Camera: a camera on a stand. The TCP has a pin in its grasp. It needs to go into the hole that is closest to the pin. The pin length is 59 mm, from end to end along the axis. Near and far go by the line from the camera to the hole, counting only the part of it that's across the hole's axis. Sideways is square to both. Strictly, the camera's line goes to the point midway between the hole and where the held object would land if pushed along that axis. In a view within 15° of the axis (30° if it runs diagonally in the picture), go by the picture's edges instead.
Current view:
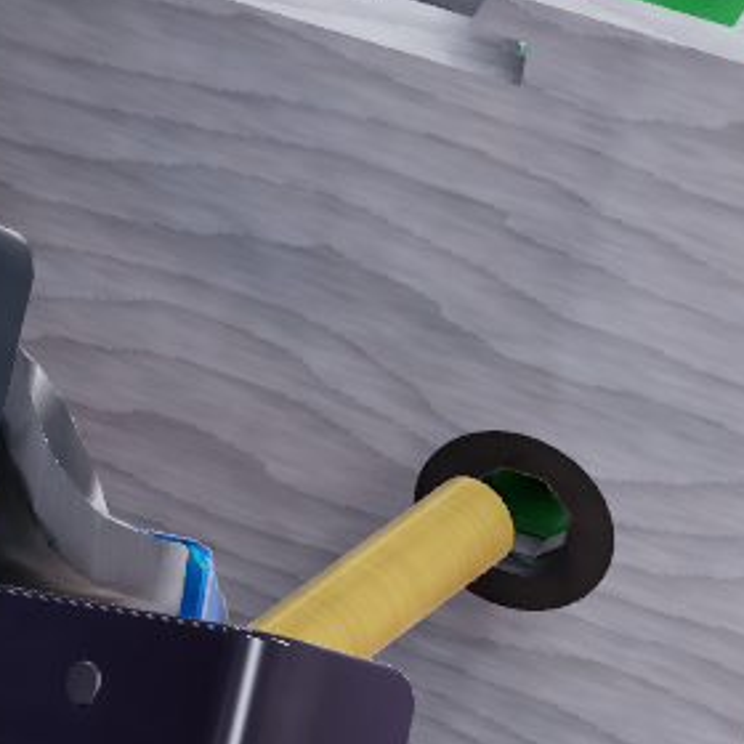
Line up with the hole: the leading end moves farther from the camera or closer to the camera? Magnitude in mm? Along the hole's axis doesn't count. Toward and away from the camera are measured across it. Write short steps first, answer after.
Leading end at (478, 516), hole at (515, 520)
Gap along the axis ≈ 5.6 mm
Pushed straight in, it lands at (501, 482)
Its miss has a component of 24.9 px closer to the camera
Scale that way ≈ 9.26 px/mm
Offset = 24.9 / 9.26 = 2.7 mm
So: Farther, 2.7 mm
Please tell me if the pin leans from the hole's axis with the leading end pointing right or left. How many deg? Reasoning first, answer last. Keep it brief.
Leading end at (478, 516)
20 mm back along its center line: (337, 621)
If it were straight, that would be at (394, 645)
The difference has a component of 61.1 px left
At about 12.28 px/mm, that's 61.1 / 12.28 = 5.0 mm
Its rear end leans asin(5.0 / 20) = 14° that way, so its leading end points right
So: Right, 14 deg
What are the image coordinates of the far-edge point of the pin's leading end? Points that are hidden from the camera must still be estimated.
(461, 546)
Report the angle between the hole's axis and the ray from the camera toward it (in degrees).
38 deg
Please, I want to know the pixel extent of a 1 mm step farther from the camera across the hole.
9.2
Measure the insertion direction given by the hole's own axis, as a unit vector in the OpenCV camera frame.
[0.35, -0.53, 0.77]
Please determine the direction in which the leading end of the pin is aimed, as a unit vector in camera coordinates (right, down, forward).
[0.59, -0.43, 0.68]
